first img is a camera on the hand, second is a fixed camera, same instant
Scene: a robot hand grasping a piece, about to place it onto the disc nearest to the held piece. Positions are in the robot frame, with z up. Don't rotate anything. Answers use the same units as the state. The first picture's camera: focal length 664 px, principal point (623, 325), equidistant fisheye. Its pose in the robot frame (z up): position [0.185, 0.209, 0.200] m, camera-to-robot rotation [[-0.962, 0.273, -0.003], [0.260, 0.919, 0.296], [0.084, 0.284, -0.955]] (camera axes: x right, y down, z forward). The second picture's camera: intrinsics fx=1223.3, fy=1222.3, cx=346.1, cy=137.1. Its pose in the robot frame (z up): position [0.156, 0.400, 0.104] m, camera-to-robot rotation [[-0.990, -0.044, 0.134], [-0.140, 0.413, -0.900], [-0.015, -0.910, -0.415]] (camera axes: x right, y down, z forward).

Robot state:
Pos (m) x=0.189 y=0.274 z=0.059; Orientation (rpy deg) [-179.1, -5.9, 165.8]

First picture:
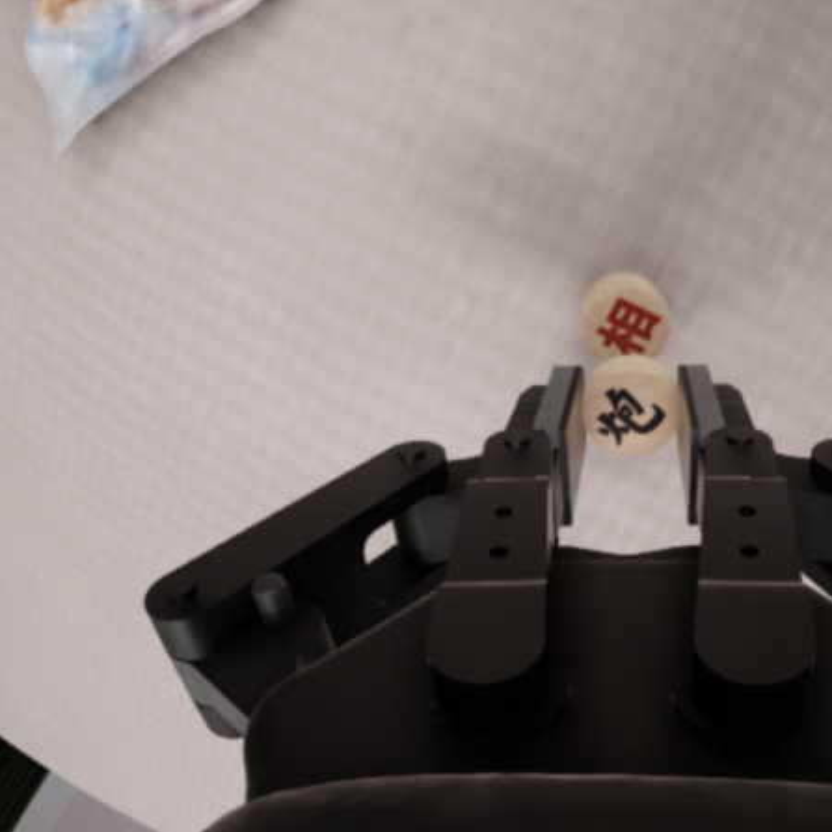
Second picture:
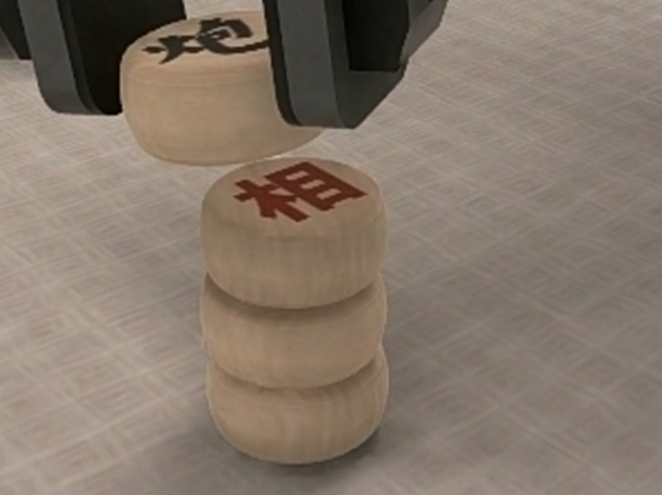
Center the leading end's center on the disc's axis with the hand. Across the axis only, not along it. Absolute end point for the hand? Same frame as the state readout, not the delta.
x=0.185 y=0.261 z=0.059

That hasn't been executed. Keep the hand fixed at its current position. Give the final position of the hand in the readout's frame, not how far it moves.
x=0.189 y=0.274 z=0.059
